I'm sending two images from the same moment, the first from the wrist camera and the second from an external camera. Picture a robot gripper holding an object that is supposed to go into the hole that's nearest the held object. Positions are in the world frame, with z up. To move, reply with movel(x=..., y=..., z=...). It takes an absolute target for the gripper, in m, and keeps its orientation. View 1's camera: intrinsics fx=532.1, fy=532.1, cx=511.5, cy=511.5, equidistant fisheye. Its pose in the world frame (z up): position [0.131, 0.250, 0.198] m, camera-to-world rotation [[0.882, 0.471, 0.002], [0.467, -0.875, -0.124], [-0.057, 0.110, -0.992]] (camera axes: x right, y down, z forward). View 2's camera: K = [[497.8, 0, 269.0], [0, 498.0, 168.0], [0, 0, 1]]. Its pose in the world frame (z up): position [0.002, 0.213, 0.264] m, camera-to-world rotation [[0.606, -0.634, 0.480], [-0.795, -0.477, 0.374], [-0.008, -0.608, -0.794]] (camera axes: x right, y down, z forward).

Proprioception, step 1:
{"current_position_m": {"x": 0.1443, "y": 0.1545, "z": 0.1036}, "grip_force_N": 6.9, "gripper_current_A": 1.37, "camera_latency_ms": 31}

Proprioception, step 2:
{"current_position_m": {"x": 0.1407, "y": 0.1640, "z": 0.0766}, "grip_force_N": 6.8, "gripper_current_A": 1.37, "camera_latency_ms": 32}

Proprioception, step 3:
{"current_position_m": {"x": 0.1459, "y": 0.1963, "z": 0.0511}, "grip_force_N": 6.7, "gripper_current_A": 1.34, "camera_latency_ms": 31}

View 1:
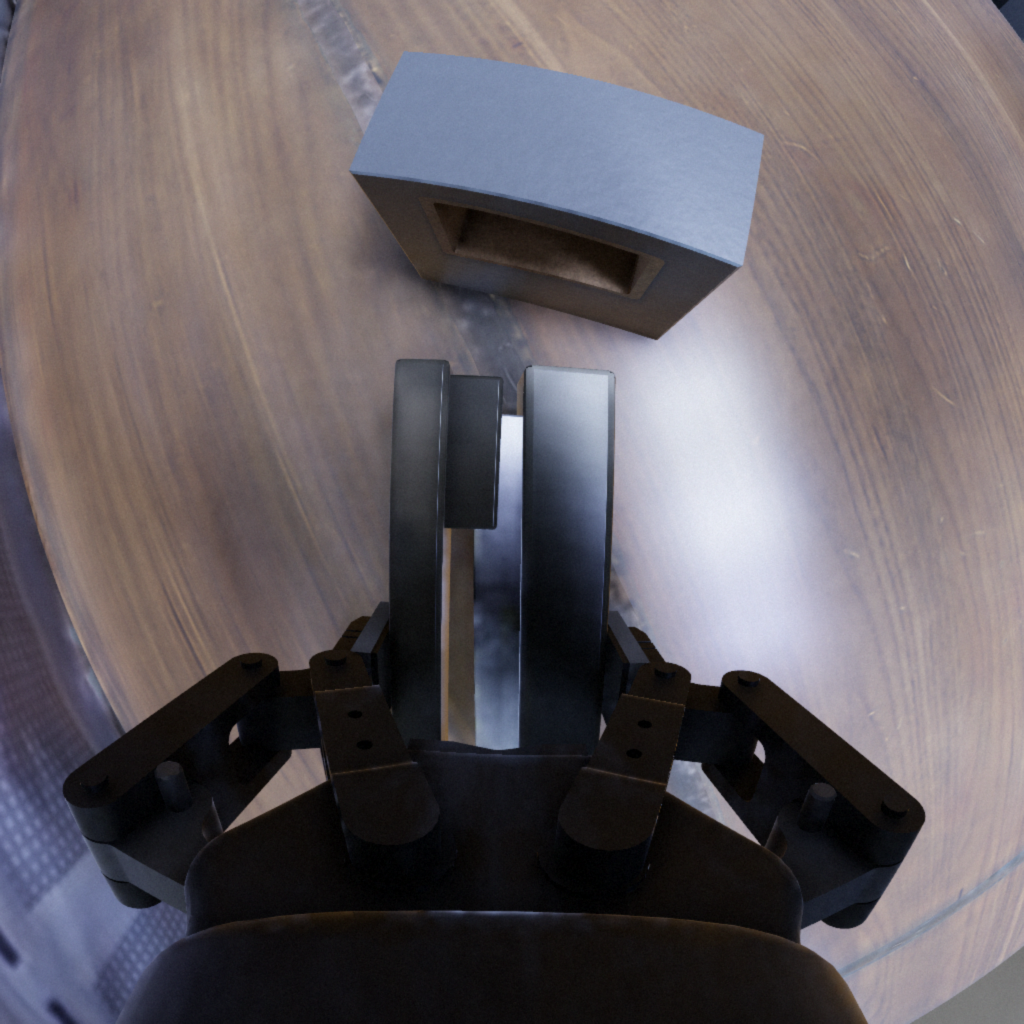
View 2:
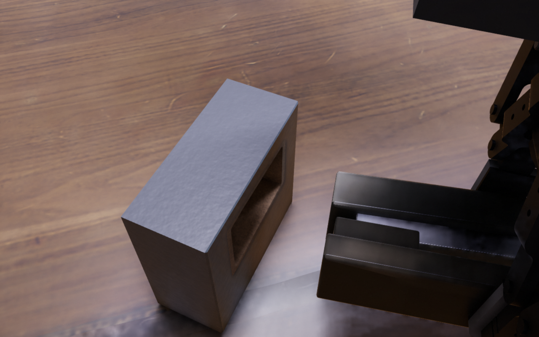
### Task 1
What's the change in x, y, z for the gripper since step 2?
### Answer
{"x": 0.0052, "y": 0.0323, "z": -0.0255}

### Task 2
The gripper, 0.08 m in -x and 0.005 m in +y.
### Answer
movel(x=0.0659, y=0.2013, z=0.0511)

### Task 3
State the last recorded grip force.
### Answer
6.7 N
